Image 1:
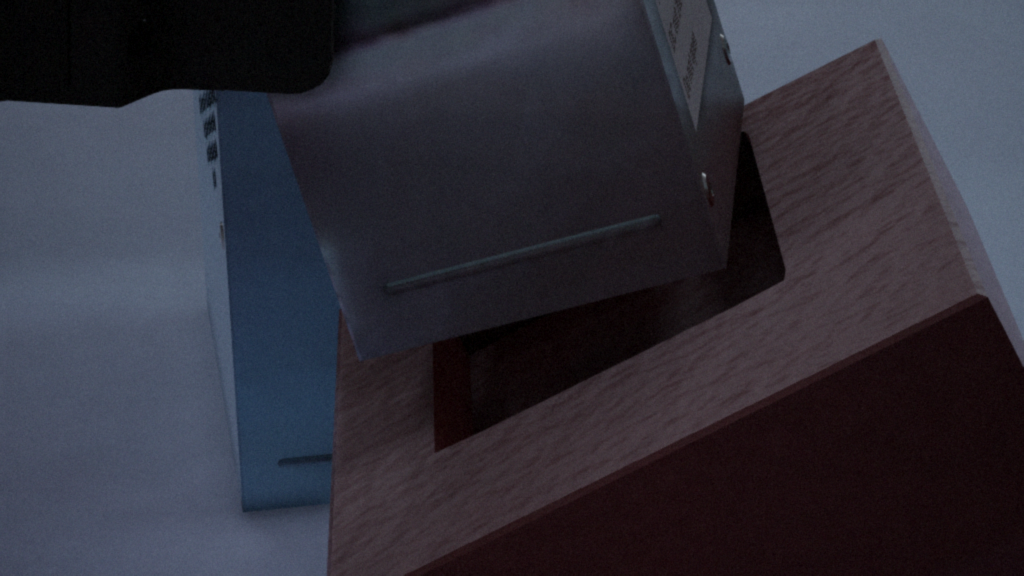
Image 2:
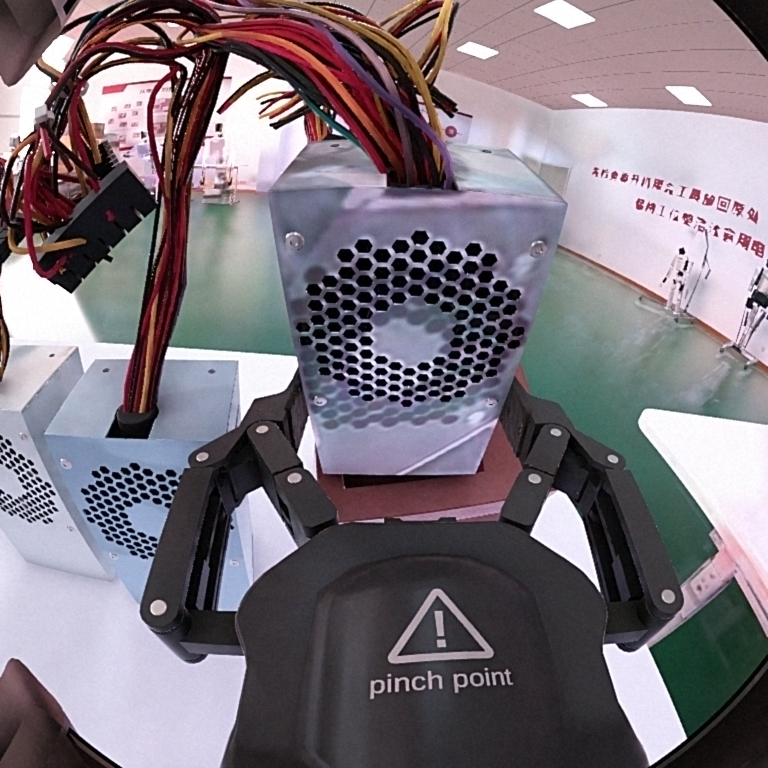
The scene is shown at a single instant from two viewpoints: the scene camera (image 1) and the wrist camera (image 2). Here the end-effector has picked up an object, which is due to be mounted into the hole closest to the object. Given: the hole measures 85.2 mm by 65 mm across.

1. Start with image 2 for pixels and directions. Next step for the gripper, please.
Tilt the object's rear end 10.0 deg toward the viewer, pivoting on its leading end. Twist it 7.1 deg anticlockwise, as seen from its rear end. Shift the object 5.8 mm to the right and 3.5 mm away from the viewer. Then slide it straight in.
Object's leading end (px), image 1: (560, 225)
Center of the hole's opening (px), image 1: (598, 283)
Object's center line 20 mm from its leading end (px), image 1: (526, 121)
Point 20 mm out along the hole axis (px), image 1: (545, 186)
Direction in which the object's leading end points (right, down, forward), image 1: [0.30, 0.89, 0.33]
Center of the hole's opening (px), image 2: (408, 430)
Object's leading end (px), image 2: (398, 427)
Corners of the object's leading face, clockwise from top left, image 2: (333, 385), (461, 387), (475, 473), (323, 473)
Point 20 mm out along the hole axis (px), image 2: (410, 416)
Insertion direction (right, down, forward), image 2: [-0.02, 0.52, 0.85]
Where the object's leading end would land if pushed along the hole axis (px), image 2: (397, 434)
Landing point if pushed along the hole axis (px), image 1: (588, 275)
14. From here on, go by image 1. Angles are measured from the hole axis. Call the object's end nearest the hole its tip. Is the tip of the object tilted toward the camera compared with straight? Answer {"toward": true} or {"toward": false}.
{"toward": false}
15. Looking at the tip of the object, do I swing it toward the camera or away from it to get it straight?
Toward
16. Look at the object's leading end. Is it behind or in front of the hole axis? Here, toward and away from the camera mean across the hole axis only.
Behind
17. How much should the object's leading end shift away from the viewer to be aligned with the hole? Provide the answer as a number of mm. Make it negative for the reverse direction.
-6.7
